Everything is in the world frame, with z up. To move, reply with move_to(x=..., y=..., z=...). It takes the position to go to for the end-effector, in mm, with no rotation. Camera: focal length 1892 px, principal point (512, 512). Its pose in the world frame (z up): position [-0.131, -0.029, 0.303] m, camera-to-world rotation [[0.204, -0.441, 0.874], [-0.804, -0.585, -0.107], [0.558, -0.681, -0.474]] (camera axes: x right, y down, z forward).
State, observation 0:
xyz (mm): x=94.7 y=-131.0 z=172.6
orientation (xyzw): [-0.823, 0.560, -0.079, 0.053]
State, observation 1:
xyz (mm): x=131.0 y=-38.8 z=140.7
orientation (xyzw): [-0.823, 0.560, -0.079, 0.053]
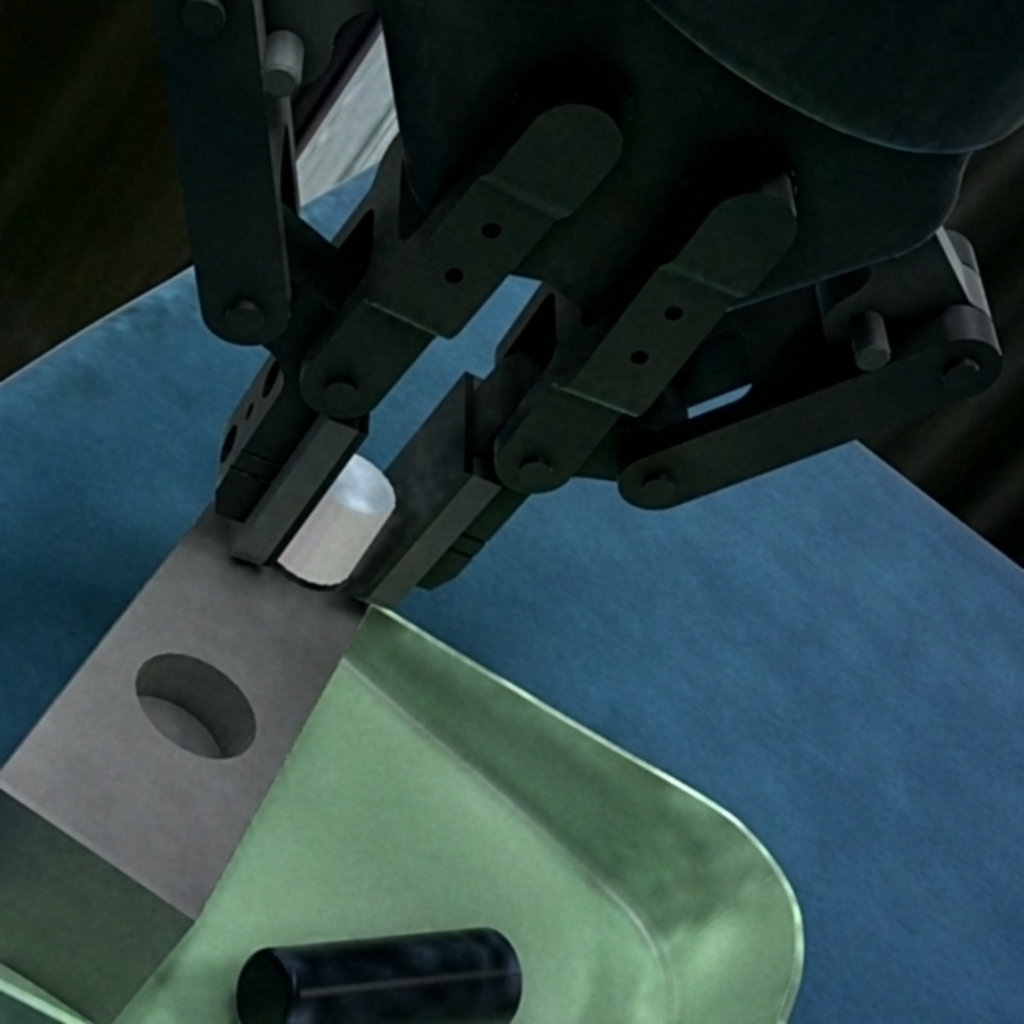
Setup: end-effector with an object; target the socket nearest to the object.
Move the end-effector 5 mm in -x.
move_to(x=126.0, y=-38.8, z=140.7)

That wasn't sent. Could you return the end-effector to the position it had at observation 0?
move_to(x=94.7, y=-131.0, z=172.6)
